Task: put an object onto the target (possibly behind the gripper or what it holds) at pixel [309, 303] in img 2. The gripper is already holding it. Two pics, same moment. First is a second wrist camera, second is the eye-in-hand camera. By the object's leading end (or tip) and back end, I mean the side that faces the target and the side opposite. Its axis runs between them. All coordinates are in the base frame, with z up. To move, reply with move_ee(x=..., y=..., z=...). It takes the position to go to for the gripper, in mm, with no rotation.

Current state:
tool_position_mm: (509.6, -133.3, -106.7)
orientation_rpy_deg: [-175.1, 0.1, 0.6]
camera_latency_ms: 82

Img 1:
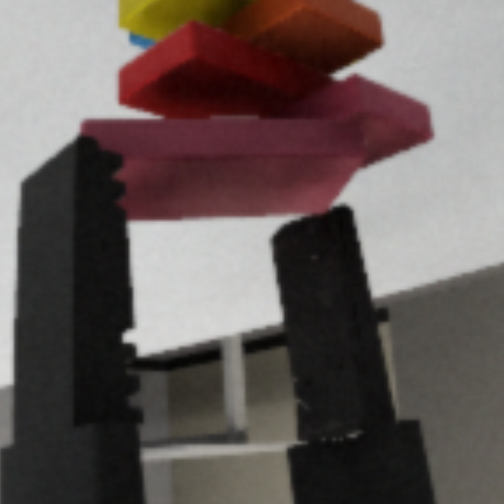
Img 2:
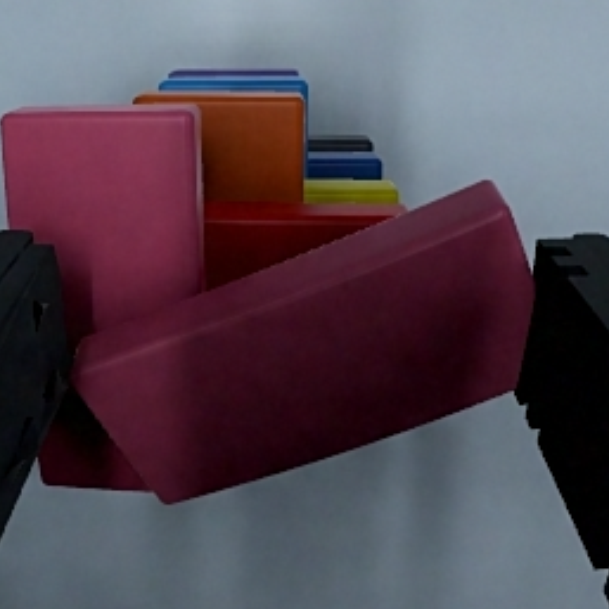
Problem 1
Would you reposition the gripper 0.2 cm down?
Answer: move_ee(x=509.6, y=-133.3, z=-108.7)
